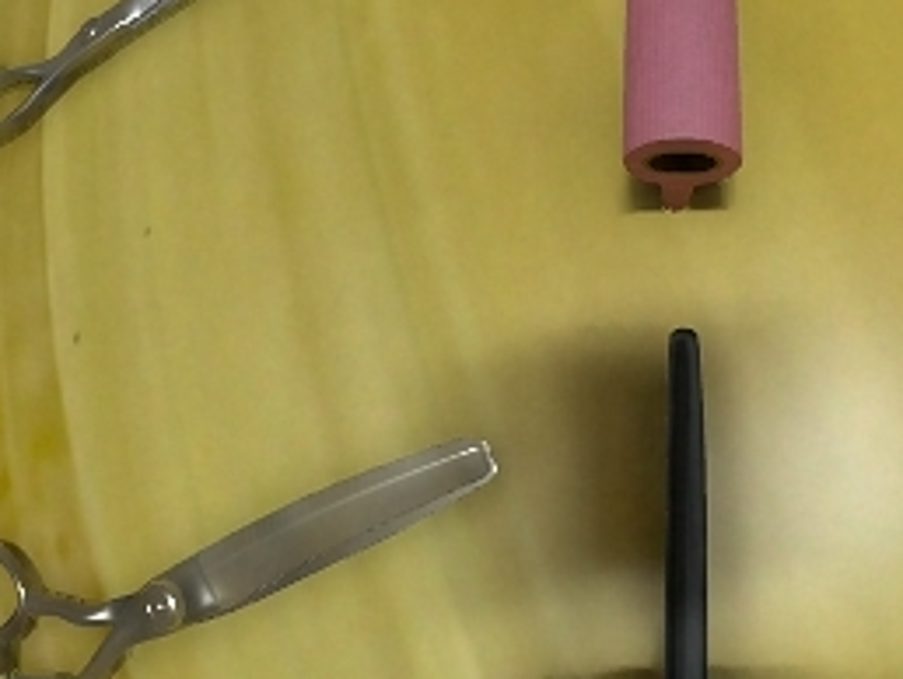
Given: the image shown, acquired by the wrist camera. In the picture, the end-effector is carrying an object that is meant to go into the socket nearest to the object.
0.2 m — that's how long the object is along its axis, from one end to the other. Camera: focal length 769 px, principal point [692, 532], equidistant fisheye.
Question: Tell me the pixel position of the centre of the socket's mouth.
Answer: [682, 163]
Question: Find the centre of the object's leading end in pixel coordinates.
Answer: [683, 327]
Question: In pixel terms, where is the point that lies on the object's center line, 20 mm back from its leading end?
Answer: [683, 457]
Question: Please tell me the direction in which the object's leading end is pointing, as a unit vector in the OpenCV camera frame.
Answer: [0.00, -1.00, -0.04]
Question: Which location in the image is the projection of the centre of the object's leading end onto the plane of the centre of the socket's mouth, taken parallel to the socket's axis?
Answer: [682, 183]
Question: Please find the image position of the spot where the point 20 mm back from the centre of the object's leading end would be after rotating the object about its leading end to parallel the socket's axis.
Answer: [685, 457]
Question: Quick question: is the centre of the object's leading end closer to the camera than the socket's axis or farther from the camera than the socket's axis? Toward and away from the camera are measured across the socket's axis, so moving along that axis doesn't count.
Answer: farther
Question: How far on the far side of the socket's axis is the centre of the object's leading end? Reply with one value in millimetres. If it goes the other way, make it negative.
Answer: 8
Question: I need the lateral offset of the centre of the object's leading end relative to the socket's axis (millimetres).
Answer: 8
